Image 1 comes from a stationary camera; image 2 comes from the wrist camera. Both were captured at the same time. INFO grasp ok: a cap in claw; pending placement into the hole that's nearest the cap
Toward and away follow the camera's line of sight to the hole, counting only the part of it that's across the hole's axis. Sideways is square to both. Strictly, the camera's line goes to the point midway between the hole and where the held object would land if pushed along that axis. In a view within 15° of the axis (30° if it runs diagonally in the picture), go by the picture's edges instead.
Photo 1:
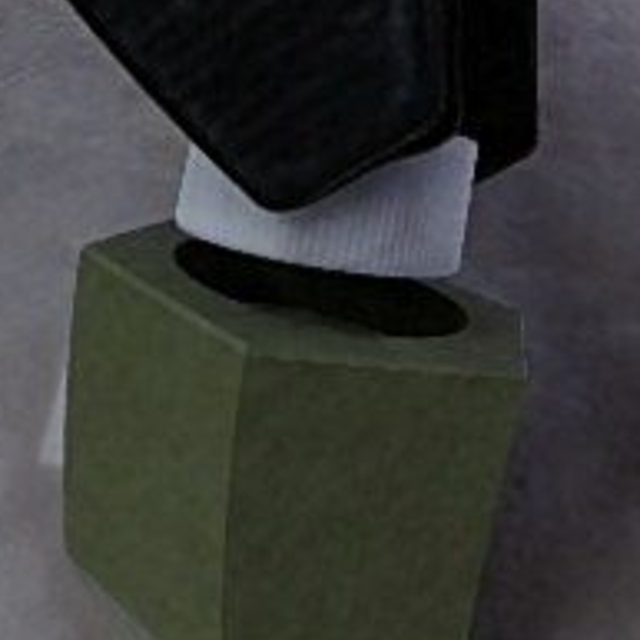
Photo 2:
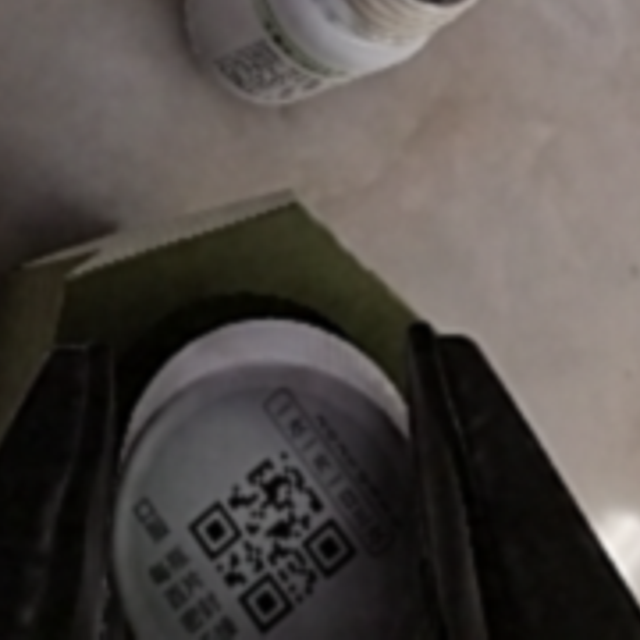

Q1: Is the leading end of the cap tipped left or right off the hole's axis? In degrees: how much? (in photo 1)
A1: right, 4°

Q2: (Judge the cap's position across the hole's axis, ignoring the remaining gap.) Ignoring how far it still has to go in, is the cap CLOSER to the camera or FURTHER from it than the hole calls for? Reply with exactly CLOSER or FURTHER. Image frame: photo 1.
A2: CLOSER

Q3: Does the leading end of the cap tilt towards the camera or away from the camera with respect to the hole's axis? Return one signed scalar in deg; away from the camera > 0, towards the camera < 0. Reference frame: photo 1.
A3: -3

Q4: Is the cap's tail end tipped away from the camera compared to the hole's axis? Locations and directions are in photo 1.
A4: yes
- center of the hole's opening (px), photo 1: [322, 281]
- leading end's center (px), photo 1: [316, 243]
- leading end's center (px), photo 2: [272, 483]
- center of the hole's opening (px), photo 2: [246, 467]
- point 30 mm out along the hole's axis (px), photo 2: [242, 596]
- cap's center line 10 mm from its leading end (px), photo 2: [272, 531]
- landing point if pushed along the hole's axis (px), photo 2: [271, 471]
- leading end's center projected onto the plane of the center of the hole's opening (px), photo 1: [308, 283]
